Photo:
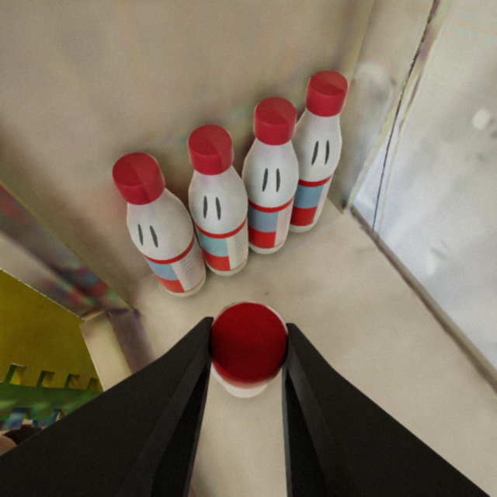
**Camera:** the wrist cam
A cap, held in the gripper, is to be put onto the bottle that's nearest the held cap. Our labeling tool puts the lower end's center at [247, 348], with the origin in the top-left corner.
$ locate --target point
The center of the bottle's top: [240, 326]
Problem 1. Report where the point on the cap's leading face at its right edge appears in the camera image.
[285, 348]
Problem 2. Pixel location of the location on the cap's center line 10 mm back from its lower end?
[248, 342]
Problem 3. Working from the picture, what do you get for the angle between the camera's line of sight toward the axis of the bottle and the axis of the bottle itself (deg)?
14 degrees
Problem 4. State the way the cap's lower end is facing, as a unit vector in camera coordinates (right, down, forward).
[-0.02, 0.45, 0.89]
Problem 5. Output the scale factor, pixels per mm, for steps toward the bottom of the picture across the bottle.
2.4
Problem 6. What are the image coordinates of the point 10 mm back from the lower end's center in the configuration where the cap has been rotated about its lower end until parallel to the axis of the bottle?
[247, 342]
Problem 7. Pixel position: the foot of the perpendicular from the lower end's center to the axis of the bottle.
[239, 311]
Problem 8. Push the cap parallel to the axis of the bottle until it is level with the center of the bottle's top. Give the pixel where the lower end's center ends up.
[248, 358]
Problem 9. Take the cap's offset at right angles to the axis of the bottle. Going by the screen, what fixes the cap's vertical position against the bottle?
Bring it higher
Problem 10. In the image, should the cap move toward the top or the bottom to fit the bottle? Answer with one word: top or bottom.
top
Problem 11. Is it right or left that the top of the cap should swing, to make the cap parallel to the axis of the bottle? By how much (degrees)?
Left, 1 degree
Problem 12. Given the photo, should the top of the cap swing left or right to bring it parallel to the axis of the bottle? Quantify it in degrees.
Left, 1 degree
